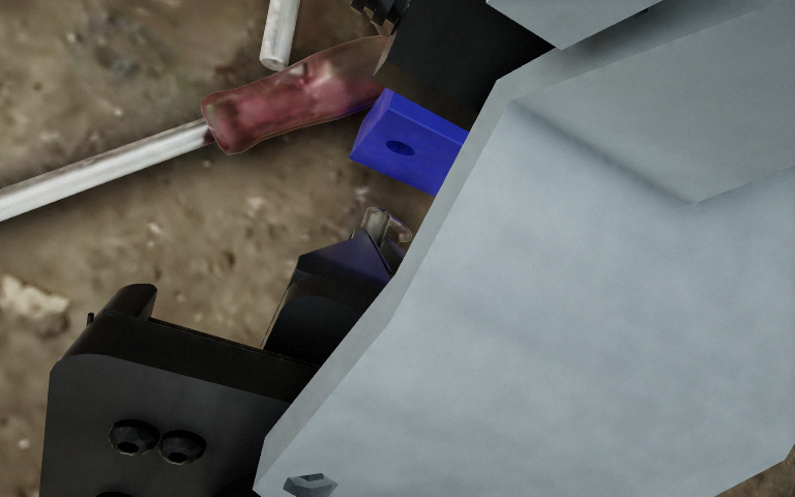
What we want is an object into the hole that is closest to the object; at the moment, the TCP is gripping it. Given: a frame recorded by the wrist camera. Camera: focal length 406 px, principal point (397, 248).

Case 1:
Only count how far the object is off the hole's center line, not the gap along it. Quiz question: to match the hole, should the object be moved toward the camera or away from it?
Toward it
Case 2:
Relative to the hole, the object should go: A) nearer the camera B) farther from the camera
A
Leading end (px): (380, 210)
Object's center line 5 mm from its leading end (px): (375, 222)
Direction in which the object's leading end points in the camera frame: [0.32, -0.93, 0.16]
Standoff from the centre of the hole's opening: 25 mm
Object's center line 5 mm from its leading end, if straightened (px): (375, 222)
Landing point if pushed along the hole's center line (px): (399, 154)
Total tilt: 1°
